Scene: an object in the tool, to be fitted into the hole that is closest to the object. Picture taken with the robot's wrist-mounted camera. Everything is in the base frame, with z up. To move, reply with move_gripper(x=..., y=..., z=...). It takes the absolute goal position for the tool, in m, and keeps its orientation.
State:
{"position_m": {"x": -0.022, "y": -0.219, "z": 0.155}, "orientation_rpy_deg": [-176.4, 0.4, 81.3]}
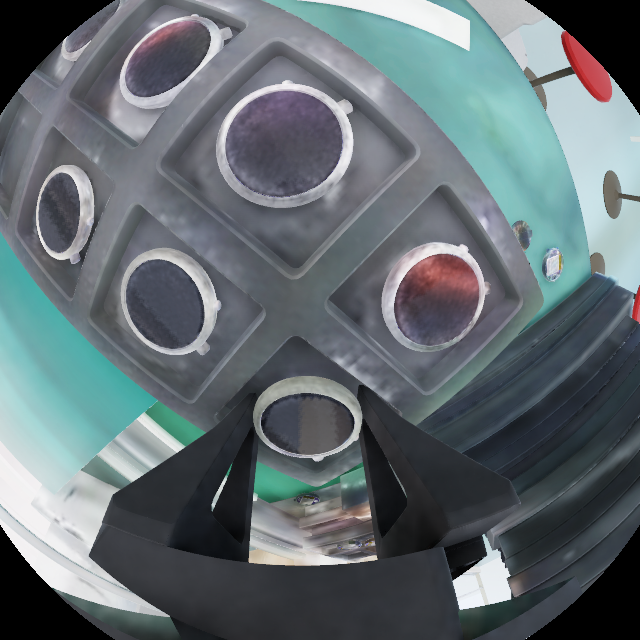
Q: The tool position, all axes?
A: {"x": -0.022, "y": -0.219, "z": 0.155}

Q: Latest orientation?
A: [-176.4, 0.4, 81.3]
